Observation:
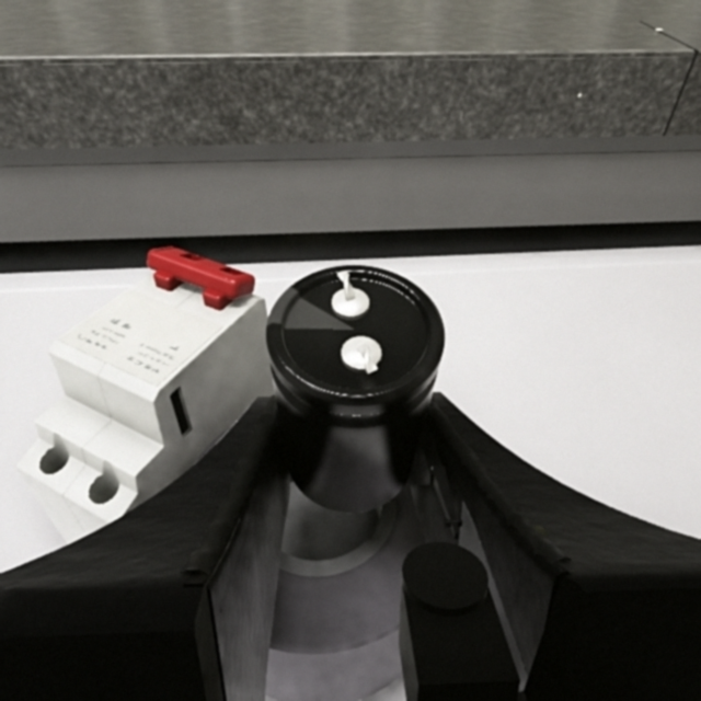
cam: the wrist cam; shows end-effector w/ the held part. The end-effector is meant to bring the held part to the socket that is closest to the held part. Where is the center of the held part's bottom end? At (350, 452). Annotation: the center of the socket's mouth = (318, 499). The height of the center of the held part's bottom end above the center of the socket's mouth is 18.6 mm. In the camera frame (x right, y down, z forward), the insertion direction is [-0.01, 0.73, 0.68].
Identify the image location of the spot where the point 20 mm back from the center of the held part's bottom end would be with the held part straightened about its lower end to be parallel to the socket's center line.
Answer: (351, 389)
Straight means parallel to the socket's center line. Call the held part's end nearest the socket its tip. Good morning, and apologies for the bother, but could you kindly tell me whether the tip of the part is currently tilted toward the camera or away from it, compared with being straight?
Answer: Away
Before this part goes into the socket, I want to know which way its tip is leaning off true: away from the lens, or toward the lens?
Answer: Away from the lens
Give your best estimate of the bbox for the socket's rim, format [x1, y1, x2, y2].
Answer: [255, 448, 382, 560]
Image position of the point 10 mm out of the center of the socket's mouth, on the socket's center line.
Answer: (317, 475)
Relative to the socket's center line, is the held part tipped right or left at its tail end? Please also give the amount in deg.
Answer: 0.2 degrees right
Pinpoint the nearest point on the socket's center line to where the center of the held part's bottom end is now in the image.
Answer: (316, 453)
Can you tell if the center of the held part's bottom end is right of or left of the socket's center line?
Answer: right
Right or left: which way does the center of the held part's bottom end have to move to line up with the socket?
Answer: left
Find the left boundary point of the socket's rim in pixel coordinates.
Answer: (255, 501)
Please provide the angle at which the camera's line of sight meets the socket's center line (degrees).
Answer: 32.1
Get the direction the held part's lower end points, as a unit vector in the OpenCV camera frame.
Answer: [-0.02, 0.60, 0.80]
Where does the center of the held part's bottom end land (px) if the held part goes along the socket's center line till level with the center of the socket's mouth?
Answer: (349, 499)
